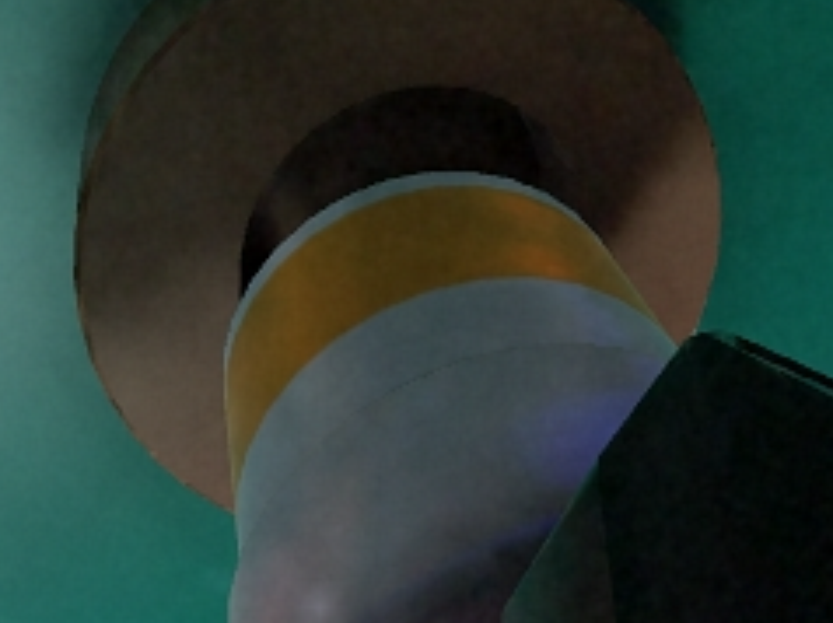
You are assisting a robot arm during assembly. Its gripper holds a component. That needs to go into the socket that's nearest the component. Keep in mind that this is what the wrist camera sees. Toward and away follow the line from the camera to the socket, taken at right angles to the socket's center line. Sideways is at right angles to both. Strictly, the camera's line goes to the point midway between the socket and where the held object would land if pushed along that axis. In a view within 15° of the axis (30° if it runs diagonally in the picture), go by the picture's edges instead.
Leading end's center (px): [426, 350]
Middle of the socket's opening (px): [422, 268]
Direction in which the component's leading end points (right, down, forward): [-0.24, -0.48, 0.84]
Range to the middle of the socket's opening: 10.5 cm
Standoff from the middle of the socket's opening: 14.8 mm
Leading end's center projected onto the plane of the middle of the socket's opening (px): [387, 275]
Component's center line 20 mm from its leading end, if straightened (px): [502, 493]
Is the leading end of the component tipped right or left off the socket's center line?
Right
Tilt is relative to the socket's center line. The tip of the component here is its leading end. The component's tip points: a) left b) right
b
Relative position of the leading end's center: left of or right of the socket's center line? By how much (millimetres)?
Left, 3.0 mm
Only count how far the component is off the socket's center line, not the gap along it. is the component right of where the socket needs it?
no
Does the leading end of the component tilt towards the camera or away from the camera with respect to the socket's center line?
Towards
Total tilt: 7 degrees
